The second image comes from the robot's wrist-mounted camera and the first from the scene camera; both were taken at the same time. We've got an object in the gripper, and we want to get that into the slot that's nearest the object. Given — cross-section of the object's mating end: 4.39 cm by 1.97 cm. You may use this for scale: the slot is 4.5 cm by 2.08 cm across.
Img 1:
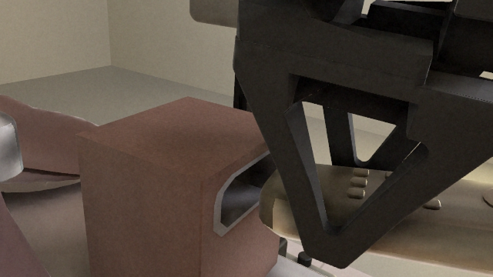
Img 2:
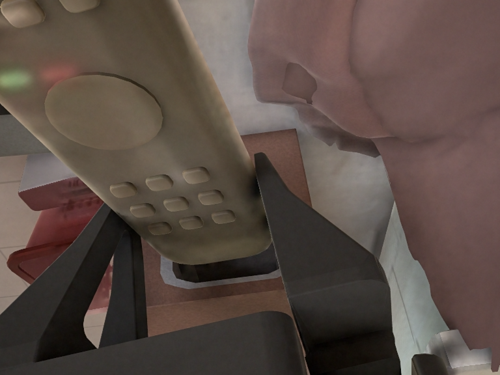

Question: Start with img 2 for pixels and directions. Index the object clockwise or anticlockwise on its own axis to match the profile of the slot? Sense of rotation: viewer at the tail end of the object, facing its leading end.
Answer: Anticlockwise
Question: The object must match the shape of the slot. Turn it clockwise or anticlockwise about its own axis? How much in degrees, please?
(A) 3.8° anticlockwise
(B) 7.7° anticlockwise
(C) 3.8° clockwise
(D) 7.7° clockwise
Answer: A
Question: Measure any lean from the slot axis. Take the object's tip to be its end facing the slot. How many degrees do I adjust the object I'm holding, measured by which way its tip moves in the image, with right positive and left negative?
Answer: -11.8°
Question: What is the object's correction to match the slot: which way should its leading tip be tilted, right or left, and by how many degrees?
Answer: Left, 11.8 degrees
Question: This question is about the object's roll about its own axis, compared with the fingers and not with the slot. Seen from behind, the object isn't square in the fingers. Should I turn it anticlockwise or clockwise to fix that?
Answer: anticlockwise
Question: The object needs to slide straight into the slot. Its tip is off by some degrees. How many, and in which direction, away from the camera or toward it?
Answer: 4.4 degrees, away from the camera.
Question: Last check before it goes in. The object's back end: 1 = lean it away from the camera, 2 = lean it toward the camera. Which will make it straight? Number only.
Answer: 1
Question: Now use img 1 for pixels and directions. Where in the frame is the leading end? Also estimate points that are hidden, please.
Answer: x=266, y=190
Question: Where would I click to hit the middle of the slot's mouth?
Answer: x=251, y=186
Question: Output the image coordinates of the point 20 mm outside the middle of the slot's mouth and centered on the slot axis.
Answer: x=295, y=202
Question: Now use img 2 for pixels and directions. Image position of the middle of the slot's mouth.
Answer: x=230, y=254
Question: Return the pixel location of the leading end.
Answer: x=226, y=245
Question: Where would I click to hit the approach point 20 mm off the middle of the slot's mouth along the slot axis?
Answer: x=223, y=225
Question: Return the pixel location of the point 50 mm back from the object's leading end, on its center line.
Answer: x=174, y=175
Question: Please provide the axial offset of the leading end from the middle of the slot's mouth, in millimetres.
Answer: 6.7 mm
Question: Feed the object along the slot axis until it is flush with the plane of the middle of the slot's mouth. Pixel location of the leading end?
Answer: x=228, y=255
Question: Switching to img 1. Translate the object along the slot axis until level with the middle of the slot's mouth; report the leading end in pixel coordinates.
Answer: x=252, y=185
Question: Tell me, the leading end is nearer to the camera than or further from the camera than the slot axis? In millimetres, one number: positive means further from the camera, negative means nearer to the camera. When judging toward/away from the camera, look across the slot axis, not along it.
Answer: 0.4
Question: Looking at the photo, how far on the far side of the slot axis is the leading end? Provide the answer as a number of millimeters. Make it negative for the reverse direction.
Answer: 0.4
